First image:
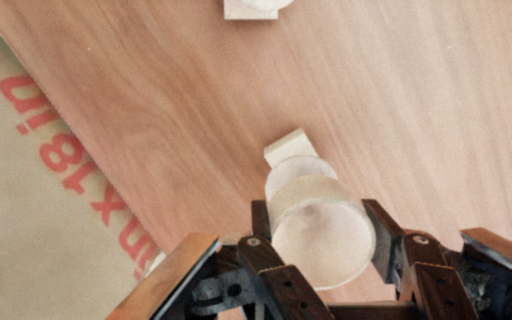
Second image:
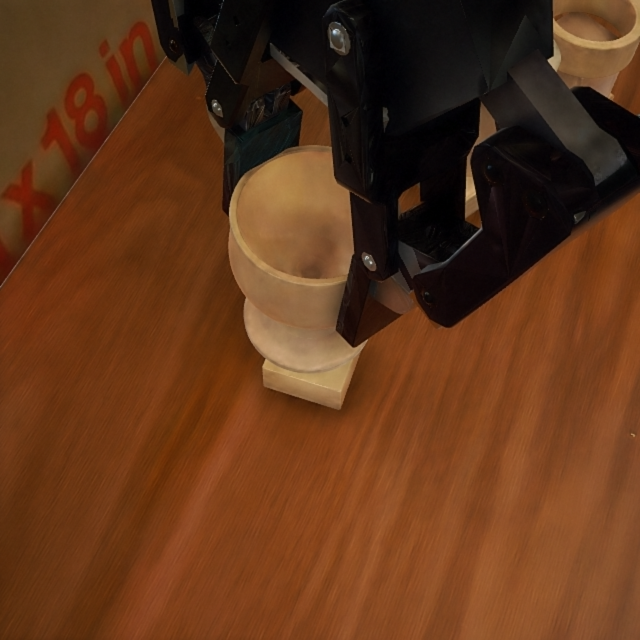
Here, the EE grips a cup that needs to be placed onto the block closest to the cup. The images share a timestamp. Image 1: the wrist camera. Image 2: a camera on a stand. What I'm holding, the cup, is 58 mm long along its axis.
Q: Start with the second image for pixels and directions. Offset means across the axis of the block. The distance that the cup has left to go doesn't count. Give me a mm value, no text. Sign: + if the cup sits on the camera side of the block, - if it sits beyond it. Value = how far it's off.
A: 3.9

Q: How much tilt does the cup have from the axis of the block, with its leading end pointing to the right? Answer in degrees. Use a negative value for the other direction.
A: -1

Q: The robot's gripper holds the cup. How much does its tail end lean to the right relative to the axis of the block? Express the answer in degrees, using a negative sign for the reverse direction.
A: 1

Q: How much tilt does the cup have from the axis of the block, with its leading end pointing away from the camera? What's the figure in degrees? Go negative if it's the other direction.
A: 1

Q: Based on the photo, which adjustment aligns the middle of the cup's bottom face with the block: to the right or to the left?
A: Right

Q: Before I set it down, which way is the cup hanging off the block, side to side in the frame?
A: Left
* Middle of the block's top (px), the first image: (294, 163)
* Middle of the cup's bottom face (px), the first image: (301, 186)
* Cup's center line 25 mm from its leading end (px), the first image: (308, 208)
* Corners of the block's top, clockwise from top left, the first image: (263, 156), (303, 133), (325, 170), (286, 191)
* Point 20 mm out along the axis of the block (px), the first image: (298, 176)
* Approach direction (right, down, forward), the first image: [0.00, -0.37, 0.93]
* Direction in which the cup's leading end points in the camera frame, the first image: [-0.03, -0.37, 0.93]
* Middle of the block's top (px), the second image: (314, 344)
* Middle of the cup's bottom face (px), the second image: (308, 317)
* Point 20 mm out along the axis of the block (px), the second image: (316, 315)
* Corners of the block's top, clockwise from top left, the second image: (289, 298), (367, 322), (342, 392), (260, 367)
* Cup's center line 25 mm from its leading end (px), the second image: (311, 276)
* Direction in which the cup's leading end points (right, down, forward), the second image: [-0.05, 0.49, 0.87]
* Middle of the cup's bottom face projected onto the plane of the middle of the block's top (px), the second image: (307, 353)
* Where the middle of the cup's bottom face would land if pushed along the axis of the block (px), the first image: (296, 169)

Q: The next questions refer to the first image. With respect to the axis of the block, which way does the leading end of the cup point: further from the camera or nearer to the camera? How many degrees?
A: 0°
